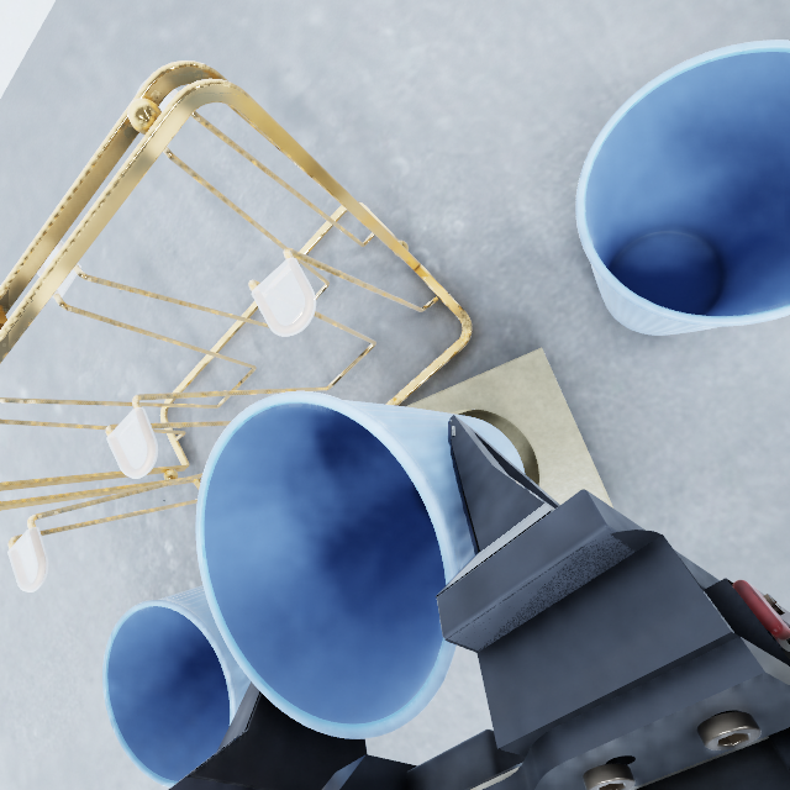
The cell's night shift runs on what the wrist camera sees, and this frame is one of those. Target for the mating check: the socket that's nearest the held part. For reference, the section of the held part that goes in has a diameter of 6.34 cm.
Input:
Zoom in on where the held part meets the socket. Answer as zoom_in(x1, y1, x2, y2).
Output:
zoom_in(280, 360, 620, 700)
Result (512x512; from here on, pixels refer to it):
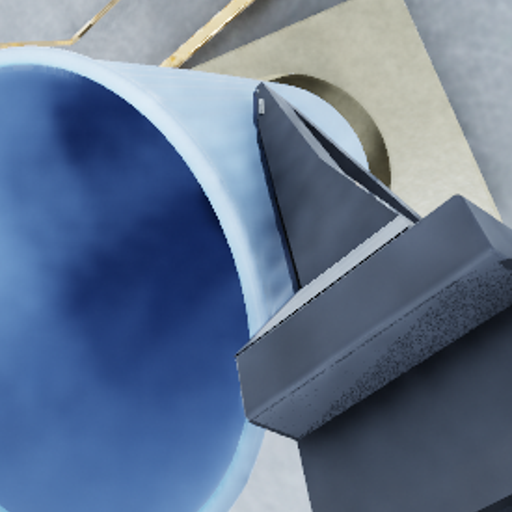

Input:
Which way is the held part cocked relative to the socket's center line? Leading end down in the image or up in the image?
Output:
up

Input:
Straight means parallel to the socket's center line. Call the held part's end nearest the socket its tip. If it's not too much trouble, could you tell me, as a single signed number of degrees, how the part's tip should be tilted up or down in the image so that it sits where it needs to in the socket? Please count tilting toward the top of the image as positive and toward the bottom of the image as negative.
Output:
-3.6°

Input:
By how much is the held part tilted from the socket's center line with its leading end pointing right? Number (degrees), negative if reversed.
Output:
9.4

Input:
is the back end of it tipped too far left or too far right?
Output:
left

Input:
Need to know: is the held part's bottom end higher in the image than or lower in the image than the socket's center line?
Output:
higher

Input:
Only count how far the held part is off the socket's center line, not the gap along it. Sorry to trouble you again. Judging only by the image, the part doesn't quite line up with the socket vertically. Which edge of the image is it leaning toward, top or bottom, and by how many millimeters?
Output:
Top, 1.1 mm

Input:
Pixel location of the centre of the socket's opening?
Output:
(288, 170)

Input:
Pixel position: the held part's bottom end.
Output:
(277, 176)

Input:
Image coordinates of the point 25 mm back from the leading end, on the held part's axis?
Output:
(242, 194)

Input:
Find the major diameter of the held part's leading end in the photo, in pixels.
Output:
192

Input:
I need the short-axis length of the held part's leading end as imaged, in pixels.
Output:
169

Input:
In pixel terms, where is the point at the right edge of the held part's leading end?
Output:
(372, 185)

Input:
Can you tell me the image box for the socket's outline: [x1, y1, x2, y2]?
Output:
[197, 74, 390, 269]

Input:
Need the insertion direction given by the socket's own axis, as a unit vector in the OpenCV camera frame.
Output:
[0.37, 0.03, 0.93]

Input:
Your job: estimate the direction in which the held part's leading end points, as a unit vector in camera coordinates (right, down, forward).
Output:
[0.52, -0.03, 0.86]

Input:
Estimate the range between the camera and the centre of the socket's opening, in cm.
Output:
22.8 cm

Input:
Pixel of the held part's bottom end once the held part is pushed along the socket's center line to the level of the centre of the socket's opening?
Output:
(292, 167)

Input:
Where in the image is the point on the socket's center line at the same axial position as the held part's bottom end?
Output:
(274, 180)
